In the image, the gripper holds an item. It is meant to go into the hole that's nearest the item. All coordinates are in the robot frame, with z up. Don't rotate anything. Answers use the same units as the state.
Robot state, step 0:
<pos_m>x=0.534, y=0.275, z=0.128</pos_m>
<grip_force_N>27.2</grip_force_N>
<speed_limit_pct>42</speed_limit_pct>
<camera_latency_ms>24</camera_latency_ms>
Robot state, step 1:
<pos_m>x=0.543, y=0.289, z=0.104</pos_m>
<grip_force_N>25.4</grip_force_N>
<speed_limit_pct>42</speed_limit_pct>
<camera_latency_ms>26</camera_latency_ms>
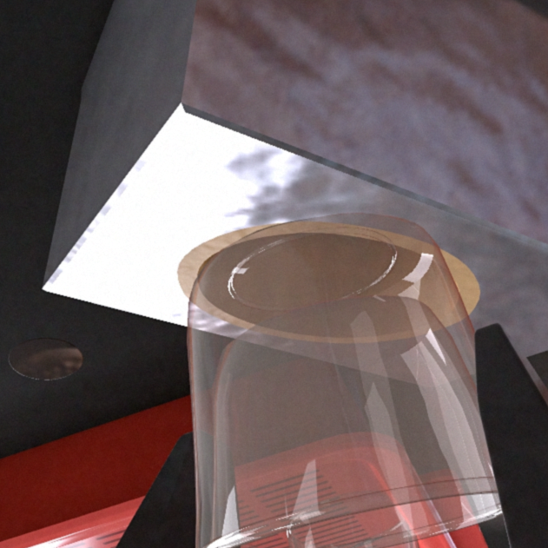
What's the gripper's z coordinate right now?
0.104
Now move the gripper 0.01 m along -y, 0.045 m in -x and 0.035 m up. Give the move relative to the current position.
x=-0.045, y=-0.010, z=0.035
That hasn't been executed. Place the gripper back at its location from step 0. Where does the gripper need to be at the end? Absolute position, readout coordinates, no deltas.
x=0.534, y=0.275, z=0.128
